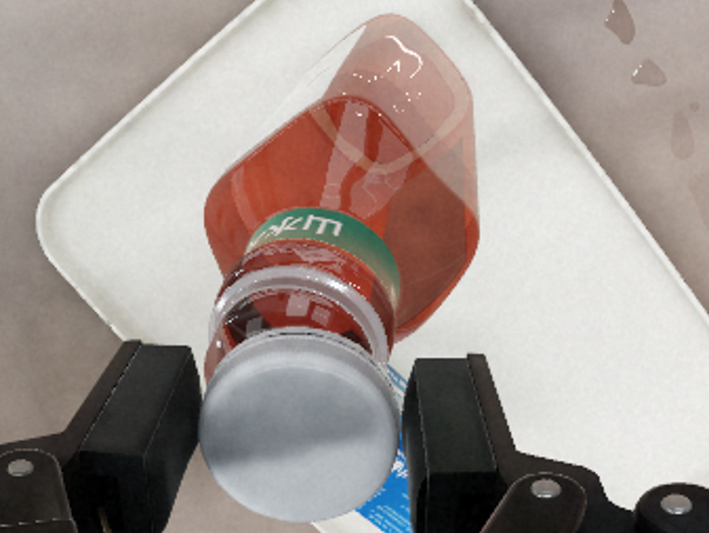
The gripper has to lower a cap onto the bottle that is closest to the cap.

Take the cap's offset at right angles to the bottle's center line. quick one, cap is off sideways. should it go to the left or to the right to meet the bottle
to the left
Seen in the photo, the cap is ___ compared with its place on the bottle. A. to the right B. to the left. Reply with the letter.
A
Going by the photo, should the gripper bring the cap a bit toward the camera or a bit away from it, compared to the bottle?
A bit toward the camera, 2.1 mm.
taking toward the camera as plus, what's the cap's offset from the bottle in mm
-2.1 mm
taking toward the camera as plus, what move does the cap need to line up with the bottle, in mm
+2.1 mm
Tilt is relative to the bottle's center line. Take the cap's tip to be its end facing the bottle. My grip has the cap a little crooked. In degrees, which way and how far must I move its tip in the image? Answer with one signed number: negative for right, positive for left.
-3.2°
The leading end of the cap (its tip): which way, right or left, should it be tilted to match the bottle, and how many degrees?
Right, 3.2°
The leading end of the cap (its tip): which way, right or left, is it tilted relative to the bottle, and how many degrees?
Left, 3.2°
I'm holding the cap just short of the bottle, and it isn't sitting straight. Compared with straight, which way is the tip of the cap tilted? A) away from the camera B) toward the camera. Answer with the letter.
A
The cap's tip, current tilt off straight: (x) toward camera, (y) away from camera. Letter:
y
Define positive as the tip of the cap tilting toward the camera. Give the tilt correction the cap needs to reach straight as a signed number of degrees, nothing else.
10.7
